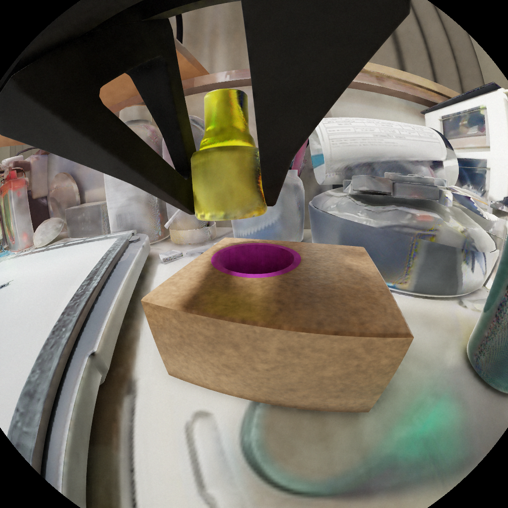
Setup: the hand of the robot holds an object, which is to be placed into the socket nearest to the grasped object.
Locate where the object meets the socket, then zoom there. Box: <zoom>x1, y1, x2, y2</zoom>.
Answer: <zoom>90, 50, 350, 310</zoom>
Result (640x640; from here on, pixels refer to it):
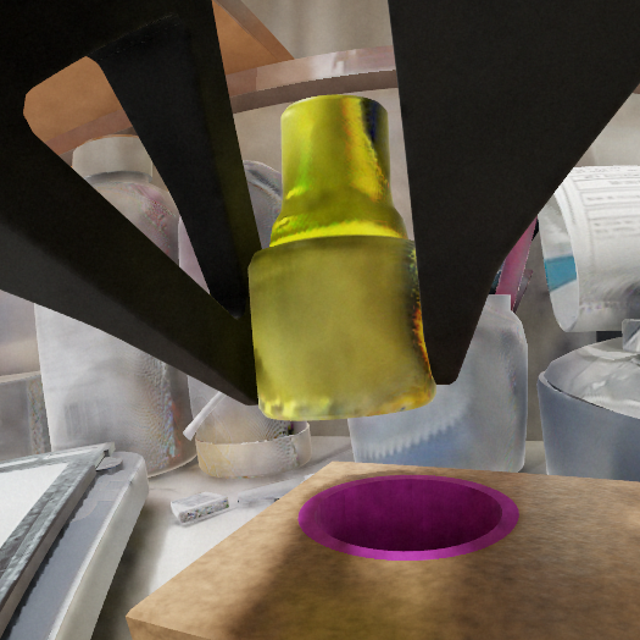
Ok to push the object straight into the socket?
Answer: Not yet. Move the object 9 mm to the right and 7 mm toward the viewer. Then push it straight in.
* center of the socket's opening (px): [407, 509]
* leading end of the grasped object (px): [347, 404]
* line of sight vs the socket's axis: 69°
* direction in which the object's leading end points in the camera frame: [0.04, 0.94, 0.34]
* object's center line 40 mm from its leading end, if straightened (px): [340, 156]
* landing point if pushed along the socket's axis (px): [352, 495]
